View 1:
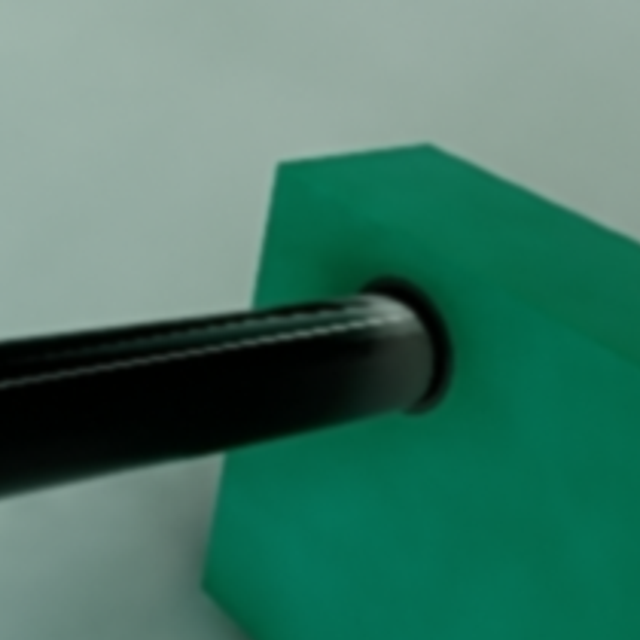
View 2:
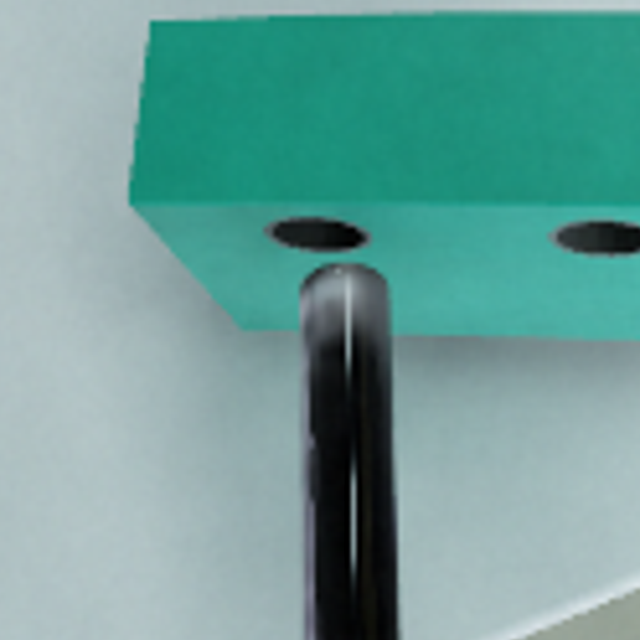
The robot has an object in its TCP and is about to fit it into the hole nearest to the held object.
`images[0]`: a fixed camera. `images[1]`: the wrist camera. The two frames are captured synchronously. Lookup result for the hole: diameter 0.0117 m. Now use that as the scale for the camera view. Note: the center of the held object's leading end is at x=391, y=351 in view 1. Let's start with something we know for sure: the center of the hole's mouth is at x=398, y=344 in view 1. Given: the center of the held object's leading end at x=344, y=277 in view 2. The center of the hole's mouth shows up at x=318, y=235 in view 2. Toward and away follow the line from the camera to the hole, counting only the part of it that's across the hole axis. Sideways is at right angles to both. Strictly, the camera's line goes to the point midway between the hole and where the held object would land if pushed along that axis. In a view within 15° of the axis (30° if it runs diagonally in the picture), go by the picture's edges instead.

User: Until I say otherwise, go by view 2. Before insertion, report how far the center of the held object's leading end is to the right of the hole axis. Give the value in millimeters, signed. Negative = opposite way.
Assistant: +4
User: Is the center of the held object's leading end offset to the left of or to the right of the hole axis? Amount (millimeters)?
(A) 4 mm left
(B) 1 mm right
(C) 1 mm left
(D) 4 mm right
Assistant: D
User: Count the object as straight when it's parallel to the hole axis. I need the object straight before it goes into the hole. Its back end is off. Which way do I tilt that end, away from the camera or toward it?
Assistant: Away from the camera.
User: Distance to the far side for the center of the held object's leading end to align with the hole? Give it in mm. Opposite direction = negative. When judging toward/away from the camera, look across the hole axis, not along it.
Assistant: +4
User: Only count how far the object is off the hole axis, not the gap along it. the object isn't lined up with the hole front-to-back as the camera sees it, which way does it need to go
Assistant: back, away from the camera
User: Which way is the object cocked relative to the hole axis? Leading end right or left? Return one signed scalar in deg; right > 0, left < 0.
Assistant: -5
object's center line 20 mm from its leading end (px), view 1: x=257, y=374
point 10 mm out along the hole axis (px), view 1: x=326, y=362
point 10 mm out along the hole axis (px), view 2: x=311, y=311
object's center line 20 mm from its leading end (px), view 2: x=347, y=430
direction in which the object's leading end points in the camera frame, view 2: [-0.01, -0.94, 0.35]
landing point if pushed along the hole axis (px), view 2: x=348, y=227
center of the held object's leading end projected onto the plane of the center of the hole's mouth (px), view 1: x=437, y=340
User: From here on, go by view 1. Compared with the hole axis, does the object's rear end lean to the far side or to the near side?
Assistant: near side
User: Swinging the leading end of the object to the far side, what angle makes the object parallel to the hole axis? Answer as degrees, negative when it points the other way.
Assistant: -10
